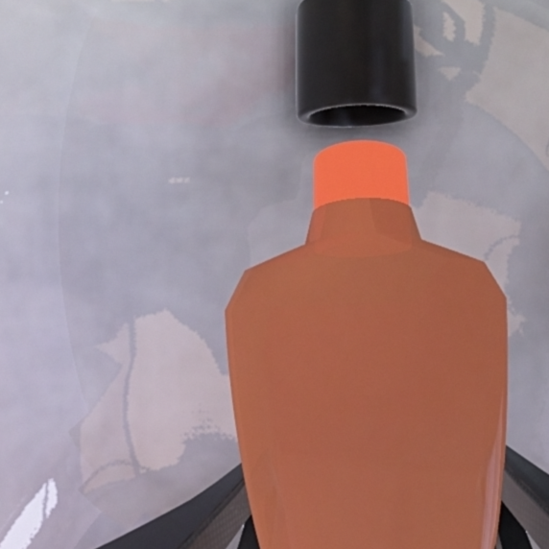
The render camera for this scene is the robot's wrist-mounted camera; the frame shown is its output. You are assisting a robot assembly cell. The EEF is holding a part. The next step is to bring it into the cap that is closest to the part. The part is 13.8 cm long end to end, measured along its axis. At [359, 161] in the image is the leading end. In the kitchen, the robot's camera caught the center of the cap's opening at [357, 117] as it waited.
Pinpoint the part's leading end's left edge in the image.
[314, 164]

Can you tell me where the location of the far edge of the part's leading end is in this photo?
[360, 177]

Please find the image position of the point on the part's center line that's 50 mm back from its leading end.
[368, 363]

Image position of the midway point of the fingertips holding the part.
[375, 464]

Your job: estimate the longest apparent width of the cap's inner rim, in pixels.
96 px

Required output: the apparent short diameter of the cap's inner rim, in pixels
20 px

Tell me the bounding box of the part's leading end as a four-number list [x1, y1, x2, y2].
[313, 140, 405, 178]

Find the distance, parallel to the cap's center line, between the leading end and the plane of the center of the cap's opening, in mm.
12.2 mm

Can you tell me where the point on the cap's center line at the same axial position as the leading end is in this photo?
[358, 162]

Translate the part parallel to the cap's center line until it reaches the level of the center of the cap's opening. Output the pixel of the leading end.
[358, 115]

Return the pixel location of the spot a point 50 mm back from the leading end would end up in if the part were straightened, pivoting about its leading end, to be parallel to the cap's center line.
[367, 343]

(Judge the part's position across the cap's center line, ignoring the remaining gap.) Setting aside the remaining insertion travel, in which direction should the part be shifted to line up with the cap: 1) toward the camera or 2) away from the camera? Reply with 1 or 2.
2

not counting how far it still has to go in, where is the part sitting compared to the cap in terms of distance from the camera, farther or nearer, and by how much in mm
nearer, 2.2 mm

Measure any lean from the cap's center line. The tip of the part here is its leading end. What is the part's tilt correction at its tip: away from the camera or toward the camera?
The tip needs 20° toward the camera.

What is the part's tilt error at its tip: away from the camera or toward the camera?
The tip is off by 20° away from the camera.
